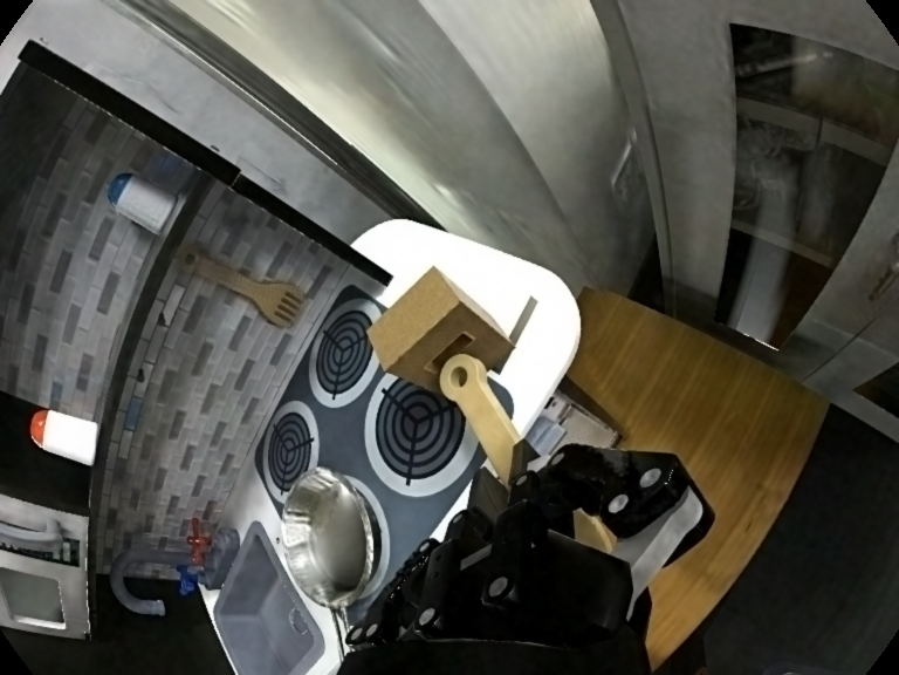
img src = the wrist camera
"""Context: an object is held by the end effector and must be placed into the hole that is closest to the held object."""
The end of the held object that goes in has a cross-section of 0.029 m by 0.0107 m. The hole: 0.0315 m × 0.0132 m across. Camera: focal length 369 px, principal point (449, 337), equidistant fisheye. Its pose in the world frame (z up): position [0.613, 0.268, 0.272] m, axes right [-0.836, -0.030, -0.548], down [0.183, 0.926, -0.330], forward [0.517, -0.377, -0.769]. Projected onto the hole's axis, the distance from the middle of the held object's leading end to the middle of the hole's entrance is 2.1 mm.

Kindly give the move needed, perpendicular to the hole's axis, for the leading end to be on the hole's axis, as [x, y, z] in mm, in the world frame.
[-2.8, -1.8, 6.1]
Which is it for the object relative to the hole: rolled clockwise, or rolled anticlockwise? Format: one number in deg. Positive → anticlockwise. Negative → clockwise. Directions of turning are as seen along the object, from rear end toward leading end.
6
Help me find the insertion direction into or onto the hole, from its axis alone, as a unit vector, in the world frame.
[0.55, -0.83, 0.00]
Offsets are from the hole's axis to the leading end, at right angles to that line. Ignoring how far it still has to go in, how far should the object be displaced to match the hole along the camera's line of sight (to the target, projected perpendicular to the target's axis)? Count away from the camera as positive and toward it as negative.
-6.8 mm
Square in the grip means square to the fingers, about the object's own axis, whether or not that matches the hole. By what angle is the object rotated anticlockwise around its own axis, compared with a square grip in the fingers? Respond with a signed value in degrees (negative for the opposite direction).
4
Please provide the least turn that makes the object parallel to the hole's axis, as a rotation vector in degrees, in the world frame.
[-1, -1, 0]
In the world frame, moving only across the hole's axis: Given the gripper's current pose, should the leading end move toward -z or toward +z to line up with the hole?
+z
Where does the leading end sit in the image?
(452, 361)
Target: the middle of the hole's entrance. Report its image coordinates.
(449, 353)
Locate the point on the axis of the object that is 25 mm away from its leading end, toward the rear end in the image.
(470, 391)
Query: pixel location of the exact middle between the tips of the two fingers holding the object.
(512, 468)
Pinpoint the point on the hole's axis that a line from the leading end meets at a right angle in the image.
(451, 355)
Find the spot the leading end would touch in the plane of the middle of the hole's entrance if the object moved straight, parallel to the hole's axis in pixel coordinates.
(451, 359)
